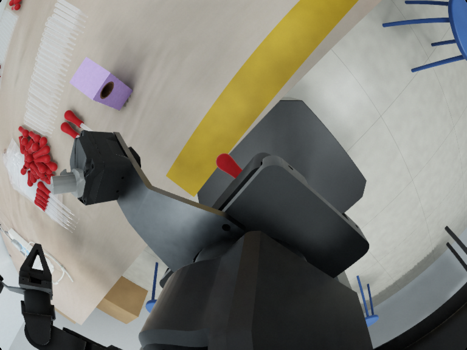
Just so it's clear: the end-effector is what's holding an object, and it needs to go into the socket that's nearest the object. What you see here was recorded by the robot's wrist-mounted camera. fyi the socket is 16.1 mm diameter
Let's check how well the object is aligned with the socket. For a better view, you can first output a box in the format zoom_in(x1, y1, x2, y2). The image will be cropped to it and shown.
zoom_in(40, 30, 270, 260)
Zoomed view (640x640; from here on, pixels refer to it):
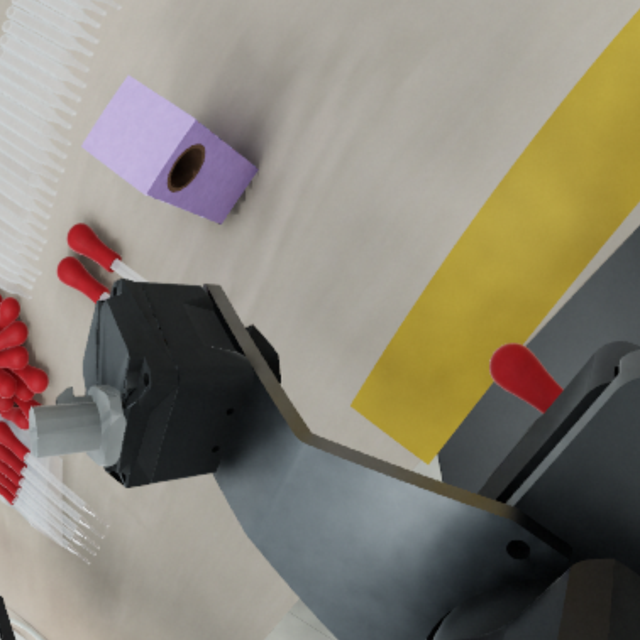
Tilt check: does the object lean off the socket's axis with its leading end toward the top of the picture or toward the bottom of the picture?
up
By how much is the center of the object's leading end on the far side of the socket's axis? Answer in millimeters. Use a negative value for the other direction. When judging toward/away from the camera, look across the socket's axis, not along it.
-0.6
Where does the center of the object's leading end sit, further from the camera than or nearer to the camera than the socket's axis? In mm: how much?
nearer, 0.6 mm
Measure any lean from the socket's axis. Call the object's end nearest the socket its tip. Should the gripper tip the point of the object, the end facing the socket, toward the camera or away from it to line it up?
Toward the camera
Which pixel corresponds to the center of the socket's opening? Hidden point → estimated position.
(186, 168)
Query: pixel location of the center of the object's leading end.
(495, 351)
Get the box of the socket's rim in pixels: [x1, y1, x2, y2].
[170, 148, 202, 188]
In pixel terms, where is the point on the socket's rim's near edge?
(177, 162)
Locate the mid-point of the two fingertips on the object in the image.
(612, 446)
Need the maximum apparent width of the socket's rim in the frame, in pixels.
47 px
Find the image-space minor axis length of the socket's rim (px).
21 px
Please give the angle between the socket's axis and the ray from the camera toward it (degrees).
59°
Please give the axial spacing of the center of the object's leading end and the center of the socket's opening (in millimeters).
128.0 mm
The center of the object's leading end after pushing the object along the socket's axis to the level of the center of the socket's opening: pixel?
(200, 147)
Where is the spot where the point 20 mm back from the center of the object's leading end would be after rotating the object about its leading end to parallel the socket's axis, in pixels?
(543, 385)
